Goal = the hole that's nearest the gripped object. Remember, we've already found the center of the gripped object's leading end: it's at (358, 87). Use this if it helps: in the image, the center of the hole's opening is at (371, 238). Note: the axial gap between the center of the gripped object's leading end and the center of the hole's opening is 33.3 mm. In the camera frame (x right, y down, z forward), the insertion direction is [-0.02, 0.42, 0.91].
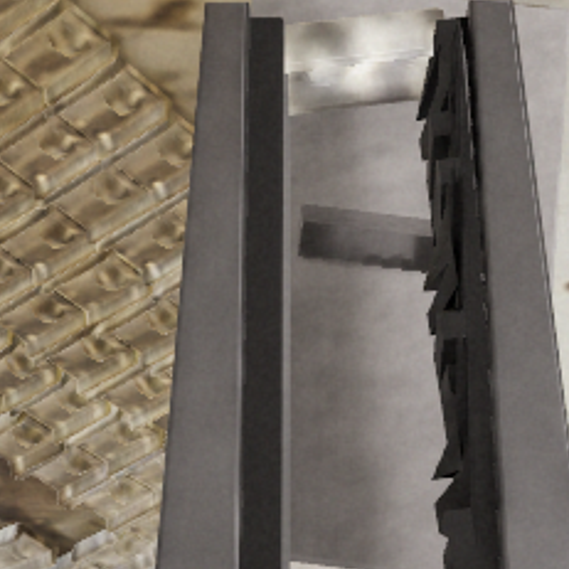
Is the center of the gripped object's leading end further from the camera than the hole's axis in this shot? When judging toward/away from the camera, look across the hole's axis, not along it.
Yes

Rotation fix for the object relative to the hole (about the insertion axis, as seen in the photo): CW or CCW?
CW

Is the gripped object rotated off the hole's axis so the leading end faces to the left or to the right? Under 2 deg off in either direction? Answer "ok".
ok

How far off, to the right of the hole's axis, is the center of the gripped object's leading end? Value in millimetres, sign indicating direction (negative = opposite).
-2.6

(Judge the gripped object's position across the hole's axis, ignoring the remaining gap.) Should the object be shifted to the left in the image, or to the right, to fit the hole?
It should be shifted to the right.

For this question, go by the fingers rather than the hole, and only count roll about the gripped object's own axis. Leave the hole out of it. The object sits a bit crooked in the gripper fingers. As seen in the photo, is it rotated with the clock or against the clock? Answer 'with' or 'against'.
against

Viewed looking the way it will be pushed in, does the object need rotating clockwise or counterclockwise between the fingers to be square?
clockwise
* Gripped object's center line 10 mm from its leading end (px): (359, 49)
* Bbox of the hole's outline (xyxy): [293, 203, 449, 274]
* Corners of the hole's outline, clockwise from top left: (301, 203), (449, 221), (443, 274), (293, 256)
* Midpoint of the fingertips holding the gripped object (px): (358, 51)
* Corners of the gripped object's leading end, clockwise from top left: (275, 75), (434, 56), (441, 100), (280, 119)
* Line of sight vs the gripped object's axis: 20 deg
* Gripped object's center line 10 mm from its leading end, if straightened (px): (360, 49)
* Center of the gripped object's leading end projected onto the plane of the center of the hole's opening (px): (353, 186)
